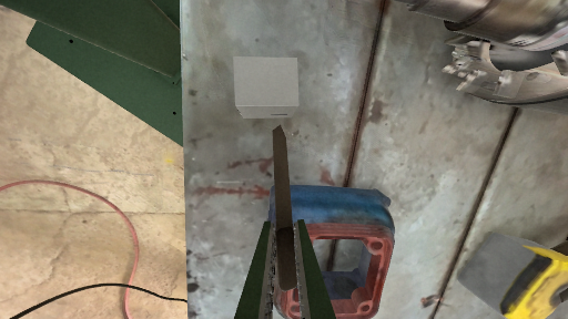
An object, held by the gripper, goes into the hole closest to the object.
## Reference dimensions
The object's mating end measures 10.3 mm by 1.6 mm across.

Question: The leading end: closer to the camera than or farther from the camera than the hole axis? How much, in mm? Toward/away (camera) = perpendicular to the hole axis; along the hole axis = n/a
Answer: Can't tell exactly from this view: somewhere between 7.0 mm closer and 7.0 mm farther. I'd look again from closer, or from another side.

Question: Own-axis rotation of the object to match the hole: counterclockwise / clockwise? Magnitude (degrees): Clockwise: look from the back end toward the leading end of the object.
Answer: Can't tell exactly from this view: probably between 14.0° clockwise and 23.0° counterclockwise. A closer look or another angle would help.

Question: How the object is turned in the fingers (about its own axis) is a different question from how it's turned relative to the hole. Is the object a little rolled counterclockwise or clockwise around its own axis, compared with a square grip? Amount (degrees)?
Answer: Hard to tell from this view: probably between 31.0° clockwise and 6.0° counterclockwise. A closer look or another angle would help.

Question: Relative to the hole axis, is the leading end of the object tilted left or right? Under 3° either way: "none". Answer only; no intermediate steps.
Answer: none

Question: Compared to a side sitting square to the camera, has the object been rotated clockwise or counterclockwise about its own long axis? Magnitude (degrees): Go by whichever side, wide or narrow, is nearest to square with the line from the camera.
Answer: Hard to tell from this view: probably between 42.0° clockwise and 5.0° clockwise. A closer look or another angle would help.

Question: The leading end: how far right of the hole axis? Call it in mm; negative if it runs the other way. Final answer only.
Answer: -0.5

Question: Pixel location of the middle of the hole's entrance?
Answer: (279, 114)

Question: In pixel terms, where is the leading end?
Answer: (279, 124)

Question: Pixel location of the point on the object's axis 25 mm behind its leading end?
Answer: (280, 158)

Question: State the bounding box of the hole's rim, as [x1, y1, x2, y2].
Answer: [270, 113, 288, 115]

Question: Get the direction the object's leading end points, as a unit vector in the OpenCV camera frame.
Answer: [-0.06, -1.00, -0.02]

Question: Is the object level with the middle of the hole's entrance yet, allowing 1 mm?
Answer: No

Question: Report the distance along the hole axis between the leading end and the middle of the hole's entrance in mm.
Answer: 8.2 mm

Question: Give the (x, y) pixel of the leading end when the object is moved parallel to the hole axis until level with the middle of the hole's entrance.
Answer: (278, 113)
